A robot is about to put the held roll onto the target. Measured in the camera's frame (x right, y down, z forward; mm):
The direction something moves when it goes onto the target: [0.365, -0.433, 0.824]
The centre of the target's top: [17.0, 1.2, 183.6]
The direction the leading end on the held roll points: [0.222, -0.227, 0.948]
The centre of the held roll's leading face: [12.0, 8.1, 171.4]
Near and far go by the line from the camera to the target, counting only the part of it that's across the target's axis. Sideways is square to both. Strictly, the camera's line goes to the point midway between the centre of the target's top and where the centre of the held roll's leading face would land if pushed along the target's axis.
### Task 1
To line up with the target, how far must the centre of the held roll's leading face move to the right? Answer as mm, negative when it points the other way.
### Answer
-0.7

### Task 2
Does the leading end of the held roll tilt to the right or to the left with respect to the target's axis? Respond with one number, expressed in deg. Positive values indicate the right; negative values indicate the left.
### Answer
-0.9

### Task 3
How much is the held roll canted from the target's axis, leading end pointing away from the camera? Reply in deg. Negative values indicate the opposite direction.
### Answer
16.0
